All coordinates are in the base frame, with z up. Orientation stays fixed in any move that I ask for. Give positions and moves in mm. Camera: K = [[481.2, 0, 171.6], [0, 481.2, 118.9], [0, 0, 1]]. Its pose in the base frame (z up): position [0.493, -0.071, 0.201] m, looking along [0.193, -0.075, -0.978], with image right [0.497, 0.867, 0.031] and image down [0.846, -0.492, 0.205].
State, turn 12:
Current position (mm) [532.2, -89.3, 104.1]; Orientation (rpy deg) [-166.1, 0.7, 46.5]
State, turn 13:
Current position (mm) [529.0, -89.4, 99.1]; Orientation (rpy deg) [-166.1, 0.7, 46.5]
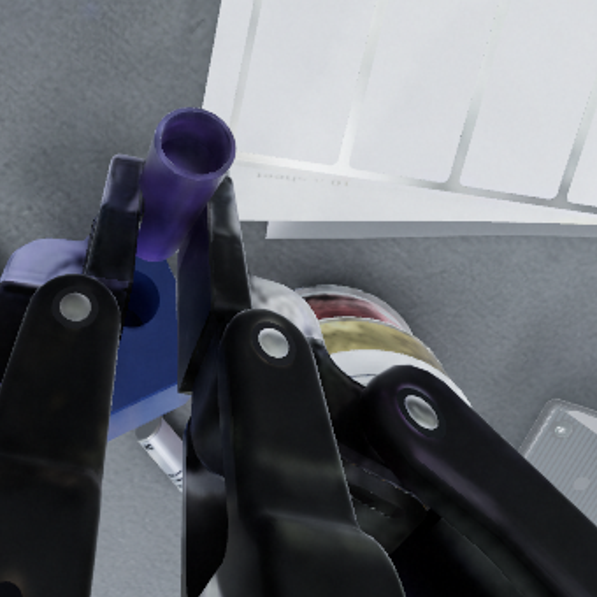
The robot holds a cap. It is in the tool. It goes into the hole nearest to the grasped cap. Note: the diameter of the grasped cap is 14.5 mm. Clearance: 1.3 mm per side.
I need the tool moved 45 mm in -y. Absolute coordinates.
[529.0, -134.4, 99.1]
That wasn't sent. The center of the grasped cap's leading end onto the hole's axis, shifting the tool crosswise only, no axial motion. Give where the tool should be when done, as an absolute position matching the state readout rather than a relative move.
[529.6, -90.4, 100.8]
